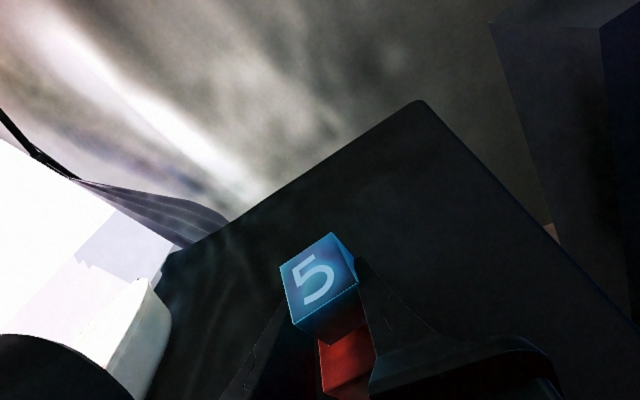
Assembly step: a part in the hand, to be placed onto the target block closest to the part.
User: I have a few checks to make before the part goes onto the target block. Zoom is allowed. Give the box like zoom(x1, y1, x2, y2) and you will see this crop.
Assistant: zoom(220, 180, 440, 400)
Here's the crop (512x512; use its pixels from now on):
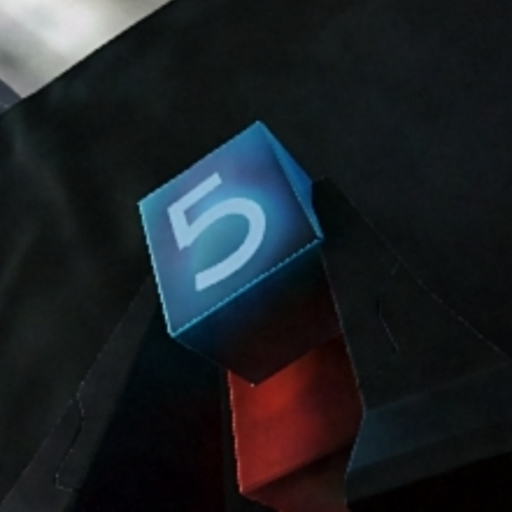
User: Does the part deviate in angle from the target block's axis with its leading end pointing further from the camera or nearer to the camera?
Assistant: further
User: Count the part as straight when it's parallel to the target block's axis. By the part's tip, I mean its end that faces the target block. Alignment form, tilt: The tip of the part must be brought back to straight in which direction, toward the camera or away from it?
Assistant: The tip must be brought back 11° toward the camera.
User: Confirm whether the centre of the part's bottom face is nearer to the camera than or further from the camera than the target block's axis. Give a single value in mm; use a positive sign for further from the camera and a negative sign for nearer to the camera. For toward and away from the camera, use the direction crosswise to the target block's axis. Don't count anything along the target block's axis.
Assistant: 7
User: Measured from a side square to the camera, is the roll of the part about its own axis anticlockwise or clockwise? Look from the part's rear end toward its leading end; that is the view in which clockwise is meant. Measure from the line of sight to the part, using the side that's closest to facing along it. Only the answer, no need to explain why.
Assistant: clockwise
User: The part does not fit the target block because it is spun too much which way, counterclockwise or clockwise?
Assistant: counterclockwise
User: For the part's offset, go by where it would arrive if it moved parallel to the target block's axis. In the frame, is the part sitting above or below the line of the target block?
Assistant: Above
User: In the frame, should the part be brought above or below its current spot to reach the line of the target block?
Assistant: Below
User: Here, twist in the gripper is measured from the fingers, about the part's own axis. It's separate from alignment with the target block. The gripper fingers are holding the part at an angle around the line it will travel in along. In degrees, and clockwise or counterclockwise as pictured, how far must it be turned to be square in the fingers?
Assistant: 11 degrees, clockwise
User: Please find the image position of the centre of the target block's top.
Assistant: (289, 379)
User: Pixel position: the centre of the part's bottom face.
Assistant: (290, 281)
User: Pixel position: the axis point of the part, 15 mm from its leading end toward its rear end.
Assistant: (257, 251)
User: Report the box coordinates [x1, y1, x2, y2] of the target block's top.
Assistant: [223, 277, 377, 496]
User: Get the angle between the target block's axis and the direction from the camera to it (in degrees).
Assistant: 40 degrees
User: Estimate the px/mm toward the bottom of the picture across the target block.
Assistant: 5.5
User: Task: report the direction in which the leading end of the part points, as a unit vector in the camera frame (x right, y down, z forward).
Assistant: [0.49, 0.62, 0.61]
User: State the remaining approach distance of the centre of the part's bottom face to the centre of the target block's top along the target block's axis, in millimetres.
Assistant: 5 mm
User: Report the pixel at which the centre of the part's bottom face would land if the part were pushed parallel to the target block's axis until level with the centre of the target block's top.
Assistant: (305, 292)
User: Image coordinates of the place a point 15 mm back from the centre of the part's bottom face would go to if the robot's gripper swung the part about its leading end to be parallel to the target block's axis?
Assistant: (246, 248)
